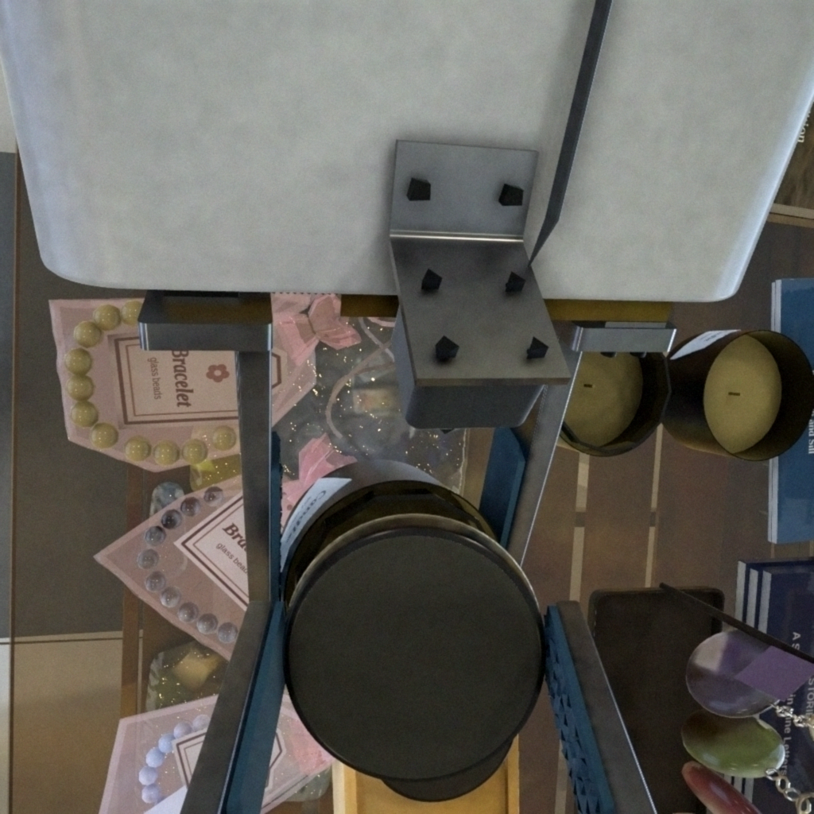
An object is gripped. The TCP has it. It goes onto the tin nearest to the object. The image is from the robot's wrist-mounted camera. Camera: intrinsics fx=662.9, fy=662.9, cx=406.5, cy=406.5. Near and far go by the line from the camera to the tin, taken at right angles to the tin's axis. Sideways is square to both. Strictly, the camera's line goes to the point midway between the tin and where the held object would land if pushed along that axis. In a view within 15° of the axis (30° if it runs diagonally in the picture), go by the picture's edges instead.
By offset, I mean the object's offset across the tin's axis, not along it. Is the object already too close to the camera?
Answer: No
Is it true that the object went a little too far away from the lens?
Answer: Yes
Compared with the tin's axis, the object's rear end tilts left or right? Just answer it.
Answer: Left
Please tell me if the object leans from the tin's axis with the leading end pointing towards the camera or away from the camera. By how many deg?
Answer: Away, 6 degrees
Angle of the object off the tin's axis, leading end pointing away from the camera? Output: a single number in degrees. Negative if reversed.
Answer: 6
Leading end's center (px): (413, 640)
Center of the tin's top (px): (404, 598)
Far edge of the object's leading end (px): (474, 749)
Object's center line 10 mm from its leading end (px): (414, 657)
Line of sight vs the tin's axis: 24 degrees
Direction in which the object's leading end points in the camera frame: [-0.01, -0.07, 1.00]
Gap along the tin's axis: 8.6 mm
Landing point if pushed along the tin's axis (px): (406, 627)
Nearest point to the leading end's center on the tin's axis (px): (411, 610)
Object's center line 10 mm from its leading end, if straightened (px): (423, 657)
